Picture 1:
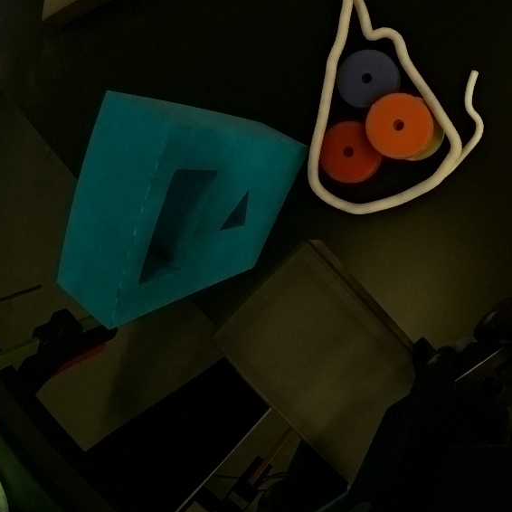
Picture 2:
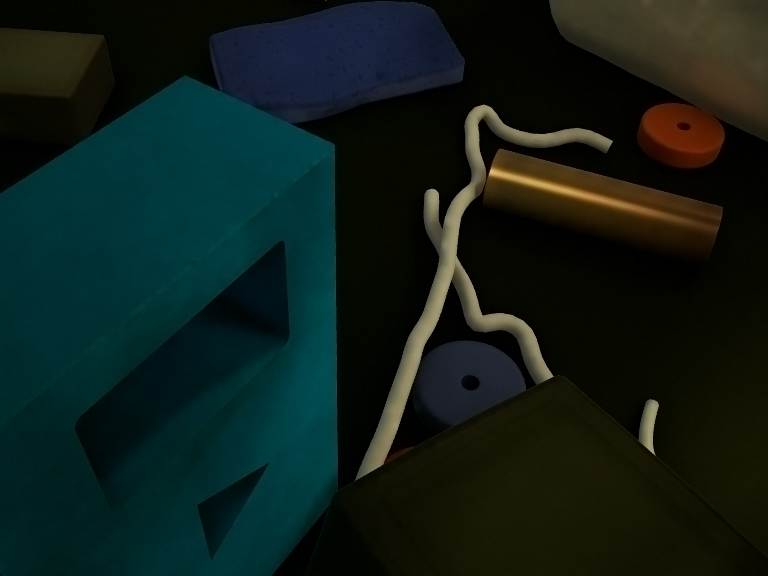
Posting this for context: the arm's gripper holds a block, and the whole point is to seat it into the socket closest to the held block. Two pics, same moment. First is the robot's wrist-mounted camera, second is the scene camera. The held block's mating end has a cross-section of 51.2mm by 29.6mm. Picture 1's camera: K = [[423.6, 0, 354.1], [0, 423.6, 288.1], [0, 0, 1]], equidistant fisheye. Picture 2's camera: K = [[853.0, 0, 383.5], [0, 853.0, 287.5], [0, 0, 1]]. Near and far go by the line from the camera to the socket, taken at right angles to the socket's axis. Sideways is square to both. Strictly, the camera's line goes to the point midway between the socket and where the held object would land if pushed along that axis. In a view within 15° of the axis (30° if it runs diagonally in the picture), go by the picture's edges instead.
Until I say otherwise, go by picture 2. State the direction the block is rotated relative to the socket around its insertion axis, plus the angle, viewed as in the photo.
clockwise, 12.9°

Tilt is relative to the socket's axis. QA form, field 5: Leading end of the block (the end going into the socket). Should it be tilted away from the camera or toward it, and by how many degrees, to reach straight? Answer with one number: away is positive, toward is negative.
-7.6°

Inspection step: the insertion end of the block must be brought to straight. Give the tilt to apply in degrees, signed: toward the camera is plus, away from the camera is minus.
7.6°

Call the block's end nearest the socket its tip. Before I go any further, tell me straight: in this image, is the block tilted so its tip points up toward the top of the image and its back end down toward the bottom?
Yes

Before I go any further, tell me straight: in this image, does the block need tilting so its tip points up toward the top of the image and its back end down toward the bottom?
No

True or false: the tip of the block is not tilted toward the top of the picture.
False

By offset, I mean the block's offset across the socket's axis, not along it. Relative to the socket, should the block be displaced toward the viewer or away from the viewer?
Away from the viewer

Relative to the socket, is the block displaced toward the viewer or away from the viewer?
Toward the viewer

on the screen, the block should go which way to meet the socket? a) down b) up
a

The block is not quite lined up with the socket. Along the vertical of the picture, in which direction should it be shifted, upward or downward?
Downward
